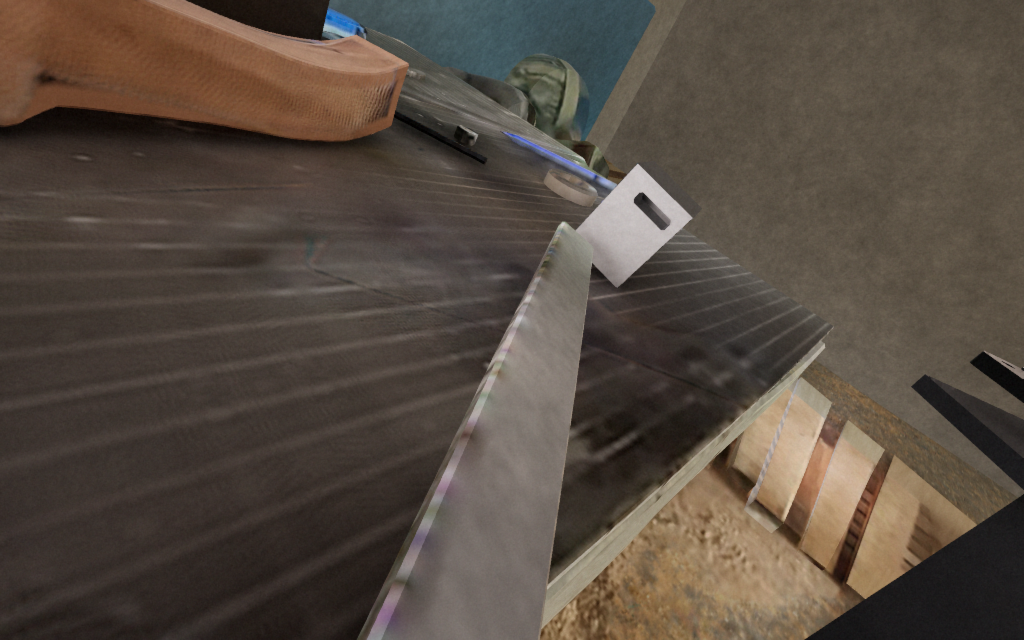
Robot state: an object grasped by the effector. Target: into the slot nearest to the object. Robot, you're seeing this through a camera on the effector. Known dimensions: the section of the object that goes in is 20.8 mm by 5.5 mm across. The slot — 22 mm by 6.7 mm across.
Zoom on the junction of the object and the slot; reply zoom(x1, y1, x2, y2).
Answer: zoom(430, 140, 670, 380)
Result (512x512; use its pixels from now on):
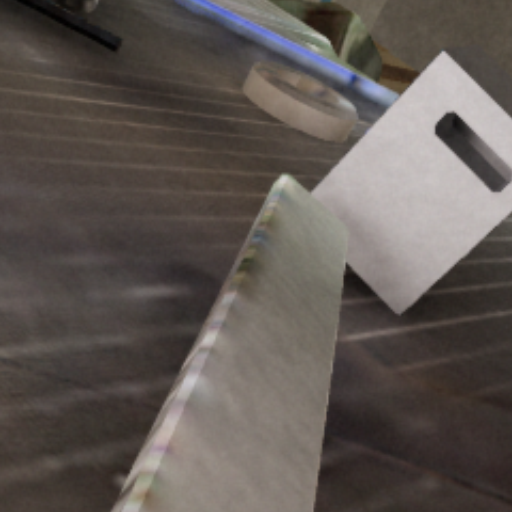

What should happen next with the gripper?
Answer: Tilt the object's tail end 14 degrees left and 4 degrees up in the image, pivoting on its leading end. Move the object 30.9 mm right and 11.6 mm up in the image. Then push it straight in.

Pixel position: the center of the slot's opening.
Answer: [473, 152]

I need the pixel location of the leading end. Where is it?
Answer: [312, 207]

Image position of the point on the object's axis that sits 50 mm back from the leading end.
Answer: [294, 271]

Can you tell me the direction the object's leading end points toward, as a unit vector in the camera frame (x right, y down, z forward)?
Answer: [0.18, -0.39, 0.90]

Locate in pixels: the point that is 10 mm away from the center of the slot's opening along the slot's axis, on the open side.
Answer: [465, 156]

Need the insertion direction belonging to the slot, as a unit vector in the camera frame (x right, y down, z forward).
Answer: [0.43, -0.29, 0.86]

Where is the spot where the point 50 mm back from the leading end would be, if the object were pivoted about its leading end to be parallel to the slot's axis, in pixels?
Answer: [228, 247]

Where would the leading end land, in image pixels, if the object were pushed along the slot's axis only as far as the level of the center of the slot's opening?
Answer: [342, 193]

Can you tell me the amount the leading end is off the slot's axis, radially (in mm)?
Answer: 33.0 mm
